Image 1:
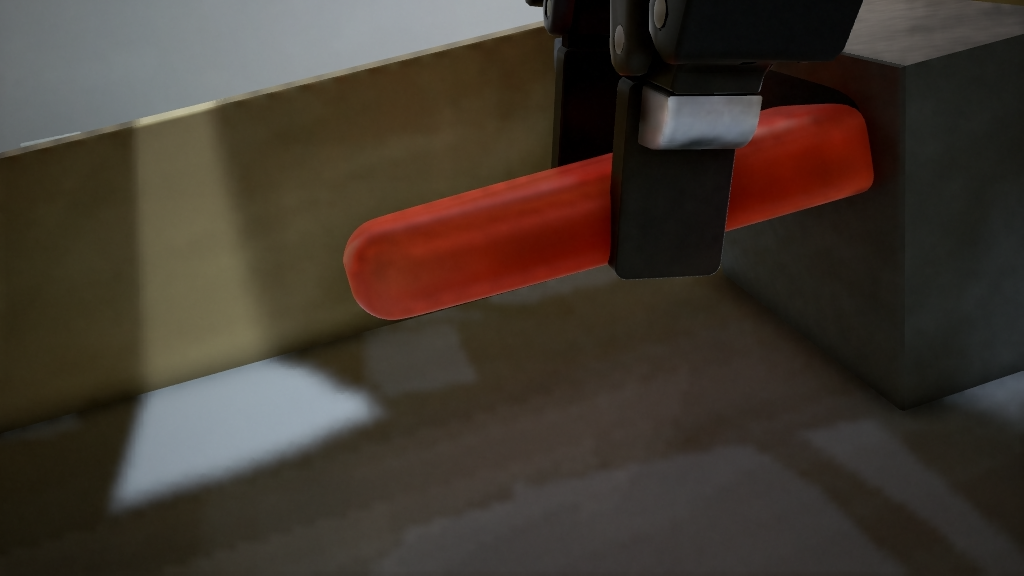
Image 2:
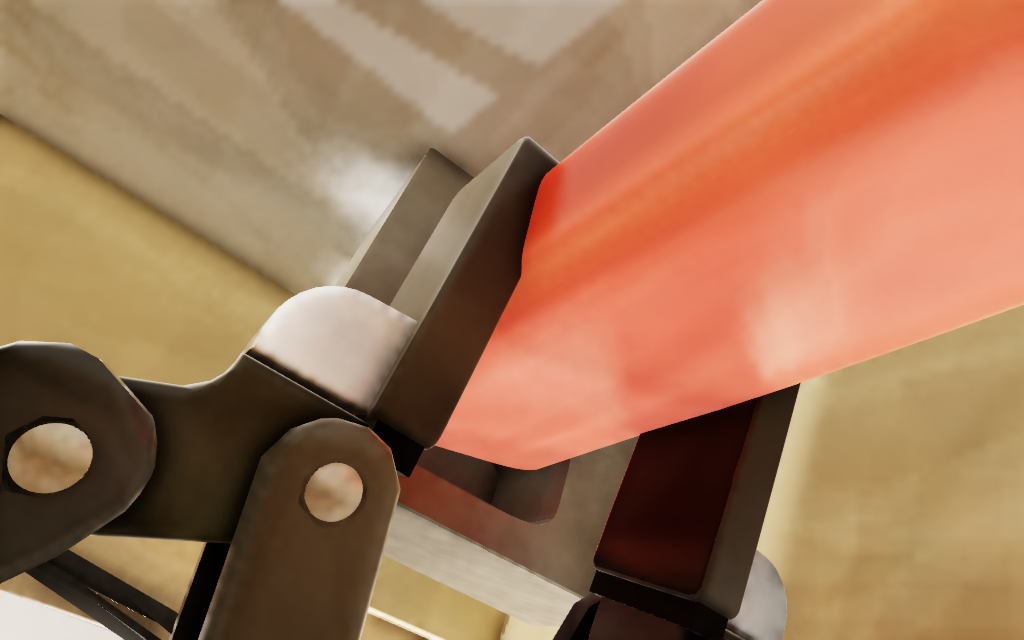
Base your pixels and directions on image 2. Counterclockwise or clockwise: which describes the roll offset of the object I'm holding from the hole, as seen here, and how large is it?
Counterclockwise, 13°.
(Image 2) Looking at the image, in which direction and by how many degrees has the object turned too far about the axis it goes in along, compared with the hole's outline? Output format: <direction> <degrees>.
counterclockwise 13
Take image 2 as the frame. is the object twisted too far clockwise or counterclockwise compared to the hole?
counterclockwise
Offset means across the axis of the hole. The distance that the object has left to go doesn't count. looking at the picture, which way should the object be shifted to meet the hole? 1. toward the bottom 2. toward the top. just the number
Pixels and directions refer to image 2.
1
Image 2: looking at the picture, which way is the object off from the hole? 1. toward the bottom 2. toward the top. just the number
2
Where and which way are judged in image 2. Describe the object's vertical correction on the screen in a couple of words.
Move it down
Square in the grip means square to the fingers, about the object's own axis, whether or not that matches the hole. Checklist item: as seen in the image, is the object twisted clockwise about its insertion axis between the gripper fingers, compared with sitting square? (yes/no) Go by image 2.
No
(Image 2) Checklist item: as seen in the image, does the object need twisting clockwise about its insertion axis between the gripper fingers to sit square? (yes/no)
Yes
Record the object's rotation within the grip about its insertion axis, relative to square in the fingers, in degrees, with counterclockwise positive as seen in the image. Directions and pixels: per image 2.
+12°
